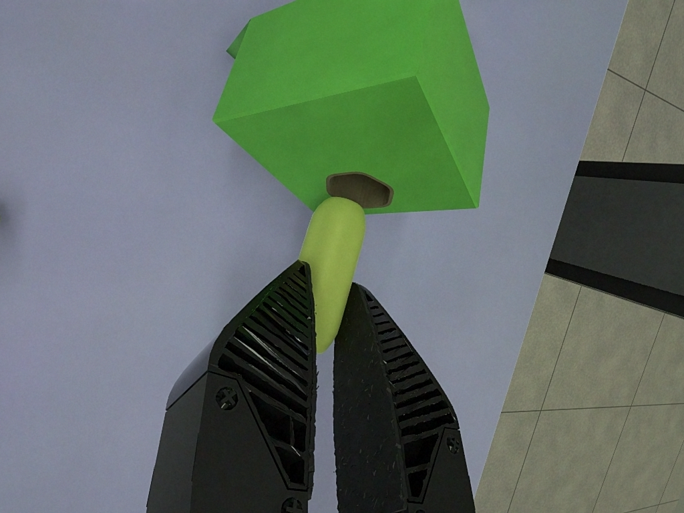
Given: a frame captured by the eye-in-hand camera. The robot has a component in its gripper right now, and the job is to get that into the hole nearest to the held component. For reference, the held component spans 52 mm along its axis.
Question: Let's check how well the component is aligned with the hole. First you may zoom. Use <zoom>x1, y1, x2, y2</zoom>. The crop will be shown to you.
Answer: <zoom>270, 140, 450, 320</zoom>
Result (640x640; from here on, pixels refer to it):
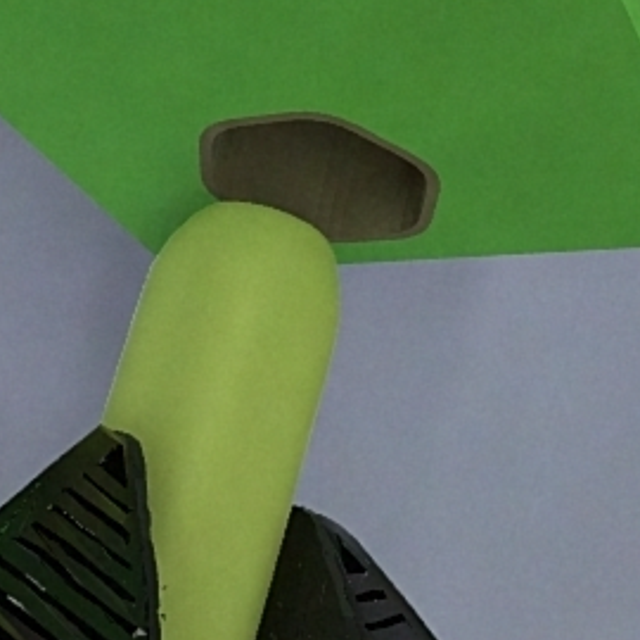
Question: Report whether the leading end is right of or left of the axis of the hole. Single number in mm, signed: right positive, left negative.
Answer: -4
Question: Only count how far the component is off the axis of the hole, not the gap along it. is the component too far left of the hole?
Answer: yes
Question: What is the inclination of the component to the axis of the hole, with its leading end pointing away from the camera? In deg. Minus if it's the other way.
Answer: -5.8
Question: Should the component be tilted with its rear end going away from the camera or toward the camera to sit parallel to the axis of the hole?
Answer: Toward
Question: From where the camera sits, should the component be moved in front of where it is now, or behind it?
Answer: in front
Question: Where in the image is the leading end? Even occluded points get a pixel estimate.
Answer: [266, 229]
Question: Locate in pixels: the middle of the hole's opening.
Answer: [317, 182]
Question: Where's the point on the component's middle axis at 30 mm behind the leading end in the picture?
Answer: [182, 513]
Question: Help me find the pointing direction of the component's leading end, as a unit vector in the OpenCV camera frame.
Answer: [0.27, -0.93, 0.24]
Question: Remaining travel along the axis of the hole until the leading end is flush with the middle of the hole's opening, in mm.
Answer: 5 mm
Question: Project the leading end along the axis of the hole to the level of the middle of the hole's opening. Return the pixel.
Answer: [277, 184]
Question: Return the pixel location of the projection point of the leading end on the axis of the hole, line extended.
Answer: [307, 228]
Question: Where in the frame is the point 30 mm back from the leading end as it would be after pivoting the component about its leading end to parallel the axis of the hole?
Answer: [201, 510]
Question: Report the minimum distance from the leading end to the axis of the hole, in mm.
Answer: 4 mm
